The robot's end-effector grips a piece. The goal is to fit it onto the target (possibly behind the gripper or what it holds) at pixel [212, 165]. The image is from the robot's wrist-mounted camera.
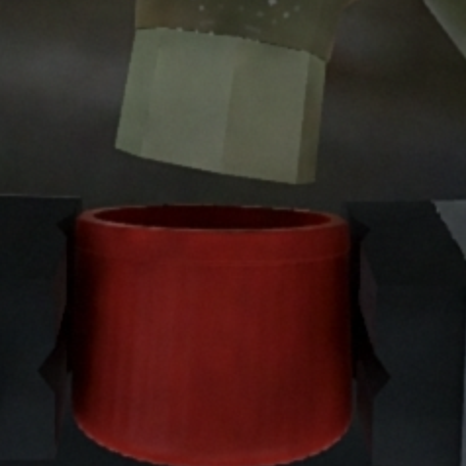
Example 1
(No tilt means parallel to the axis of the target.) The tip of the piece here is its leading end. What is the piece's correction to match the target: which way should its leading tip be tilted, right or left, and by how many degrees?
Right, 9 degrees
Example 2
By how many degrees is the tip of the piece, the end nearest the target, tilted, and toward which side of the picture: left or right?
9° to the left
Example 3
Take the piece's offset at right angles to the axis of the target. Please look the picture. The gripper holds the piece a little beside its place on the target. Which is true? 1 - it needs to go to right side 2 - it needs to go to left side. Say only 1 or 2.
2
